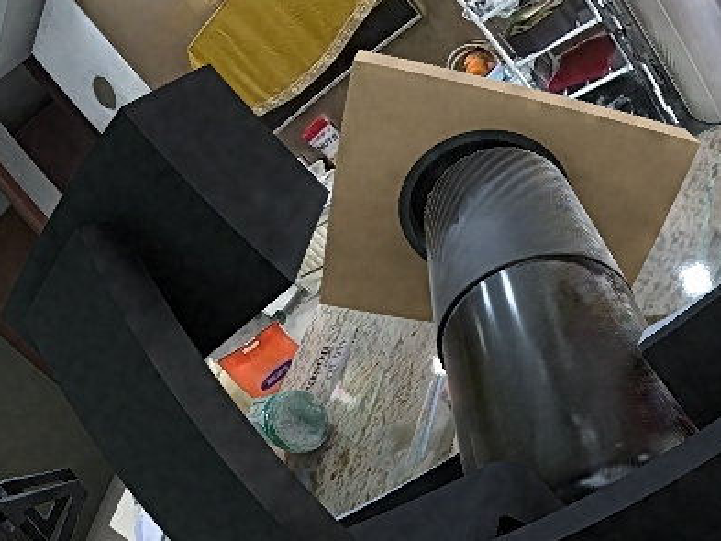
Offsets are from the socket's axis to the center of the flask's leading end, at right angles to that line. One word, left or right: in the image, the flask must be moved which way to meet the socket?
left

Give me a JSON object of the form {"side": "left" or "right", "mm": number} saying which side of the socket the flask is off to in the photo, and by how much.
{"side": "right", "mm": 7}

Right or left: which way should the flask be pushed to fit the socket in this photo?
It should be pushed to the left.

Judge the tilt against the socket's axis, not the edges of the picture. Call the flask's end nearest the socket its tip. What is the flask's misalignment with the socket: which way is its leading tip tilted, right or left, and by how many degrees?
Left, 3 degrees

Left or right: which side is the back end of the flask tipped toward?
Right

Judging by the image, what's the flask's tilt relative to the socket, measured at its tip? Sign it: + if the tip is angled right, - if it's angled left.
-3°

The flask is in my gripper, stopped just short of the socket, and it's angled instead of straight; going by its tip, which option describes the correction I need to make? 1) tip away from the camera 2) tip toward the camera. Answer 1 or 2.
2
